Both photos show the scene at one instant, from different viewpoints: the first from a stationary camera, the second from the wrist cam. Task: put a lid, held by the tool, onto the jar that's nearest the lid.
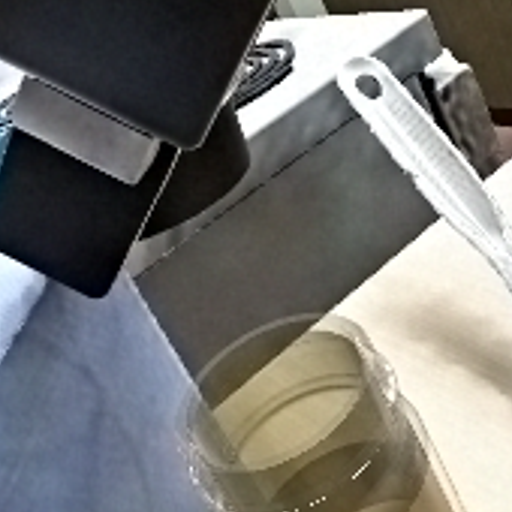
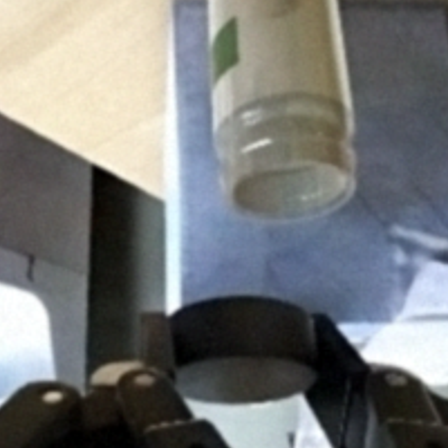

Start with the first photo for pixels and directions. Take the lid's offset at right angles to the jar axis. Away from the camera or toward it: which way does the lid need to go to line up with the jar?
toward
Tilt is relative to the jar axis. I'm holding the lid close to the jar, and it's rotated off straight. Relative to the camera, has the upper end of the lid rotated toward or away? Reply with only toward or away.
toward
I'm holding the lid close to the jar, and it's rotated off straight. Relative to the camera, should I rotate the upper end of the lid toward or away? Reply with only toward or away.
away
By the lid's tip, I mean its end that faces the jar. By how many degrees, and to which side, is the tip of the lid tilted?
8.0° to the left
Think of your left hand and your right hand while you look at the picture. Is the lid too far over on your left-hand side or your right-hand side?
It's too far over on the left-hand side.
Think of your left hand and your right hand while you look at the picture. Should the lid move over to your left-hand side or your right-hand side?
It should move over to the right-hand side.
